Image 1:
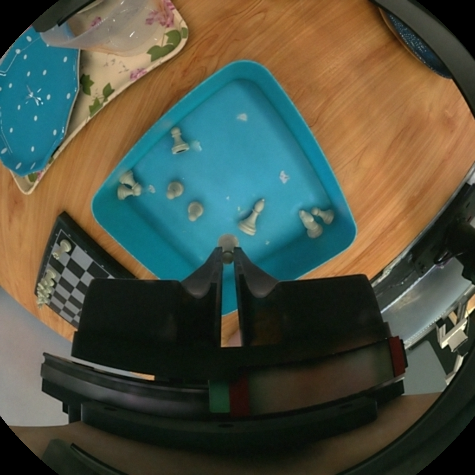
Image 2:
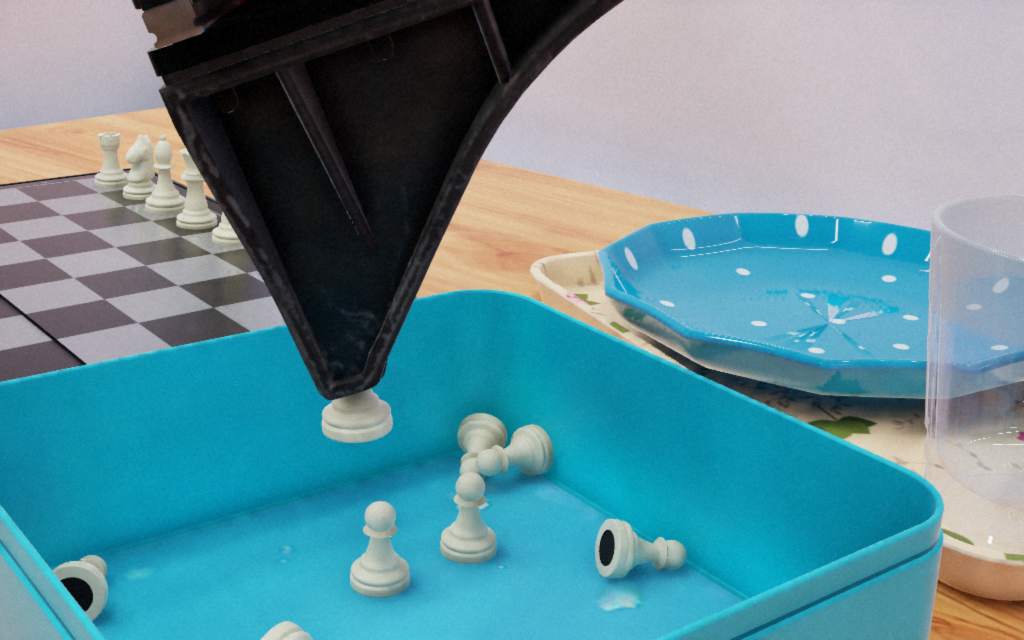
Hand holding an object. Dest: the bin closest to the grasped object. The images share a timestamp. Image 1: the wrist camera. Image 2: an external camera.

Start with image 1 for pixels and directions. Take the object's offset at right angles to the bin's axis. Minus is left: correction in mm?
-2.8 mm

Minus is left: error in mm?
2.8 mm

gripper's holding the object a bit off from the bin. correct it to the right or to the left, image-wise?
to the left

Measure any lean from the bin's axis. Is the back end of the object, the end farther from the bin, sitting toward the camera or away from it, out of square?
Away from it

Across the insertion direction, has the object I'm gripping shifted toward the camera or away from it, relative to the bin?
It has shifted away from the camera.

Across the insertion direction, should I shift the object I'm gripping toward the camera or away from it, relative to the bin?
I should shift it toward the camera.

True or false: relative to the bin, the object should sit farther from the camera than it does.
False
